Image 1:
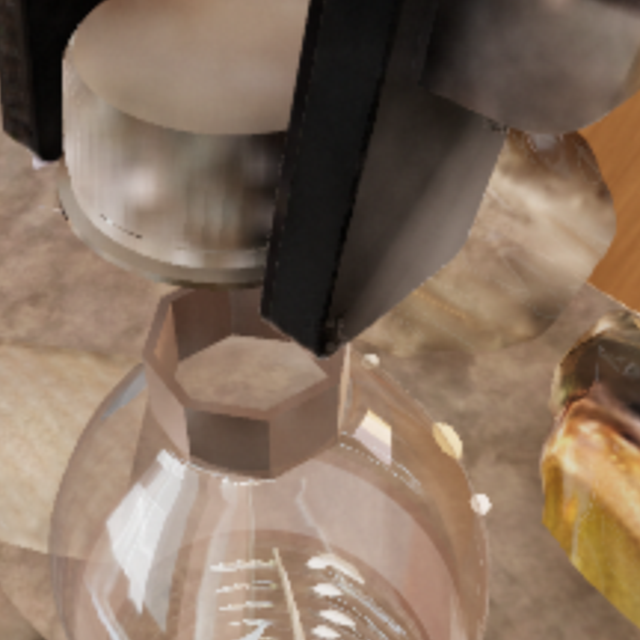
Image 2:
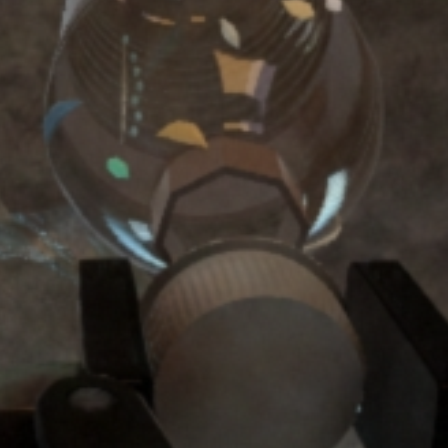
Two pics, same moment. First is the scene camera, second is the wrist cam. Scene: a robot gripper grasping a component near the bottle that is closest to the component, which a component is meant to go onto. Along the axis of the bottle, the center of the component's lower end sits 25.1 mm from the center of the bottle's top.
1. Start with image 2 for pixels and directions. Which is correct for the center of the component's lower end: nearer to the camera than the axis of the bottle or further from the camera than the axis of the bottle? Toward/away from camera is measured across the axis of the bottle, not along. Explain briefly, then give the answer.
Image 2: leading end at [238, 337], bottle at [231, 236]
Image 1: leading end at [210, 183], bottle at [245, 337]
Let g be the gap along the axis, d the offset away from image 2's camera, and s the offset to the right in image 2
s ≈ -1.2 mm
In image 2 it looks 14.1 mm out along the axis: 0.47 g + 0.88 d + 0.01 s = 14.1
In image 1 it looks 15.3 mm out along the axis: 0.65 g - 0.63 d - 0.42 s = 15.3
Solving: g = 25.2 mm, d = 2.6 mm
So: Further
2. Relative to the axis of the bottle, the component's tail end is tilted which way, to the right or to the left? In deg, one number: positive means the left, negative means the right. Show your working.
Leading end at [238, 337]
10 mm back along its center line: [251, 371]
If it were straight, that would be at [245, 378]
The difference has a component of 7.4 px to the right
At about 7.65 px/mm, that's 7.4 / 7.65 = 1.0 mm
Its tail end leans asin(1.0 / 10) = 6° that way, so its leading end points to the left
So: -6
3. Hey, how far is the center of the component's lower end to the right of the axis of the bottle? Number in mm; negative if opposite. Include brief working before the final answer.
Leading end at [238, 337], bottle at [231, 236]
Gap along the axis ≈ 25.1 mm
Pushed straight on, it lands at [225, 251]
Its miss has a component of 8.0 px to the left
Scale that way ≈ 6.42 px/mm
Offset = 8.0 / 6.42 = 1.2 mm
So: -1.2
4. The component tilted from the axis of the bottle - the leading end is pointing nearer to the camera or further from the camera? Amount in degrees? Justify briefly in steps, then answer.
If it were straight, the component would be seen about 33° from end-on
It's seen about 28° from end-on
Its tail end leans 33 - 28 = 5° nearer to the camera, so its leading end points further from the camera
So: 5° further
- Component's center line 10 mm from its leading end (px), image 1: [218, 98]
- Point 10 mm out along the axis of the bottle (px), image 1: [241, 277]
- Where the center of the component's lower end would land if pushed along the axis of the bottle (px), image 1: [224, 347]
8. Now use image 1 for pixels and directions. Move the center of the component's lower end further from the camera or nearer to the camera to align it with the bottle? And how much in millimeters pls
1.4 mm further
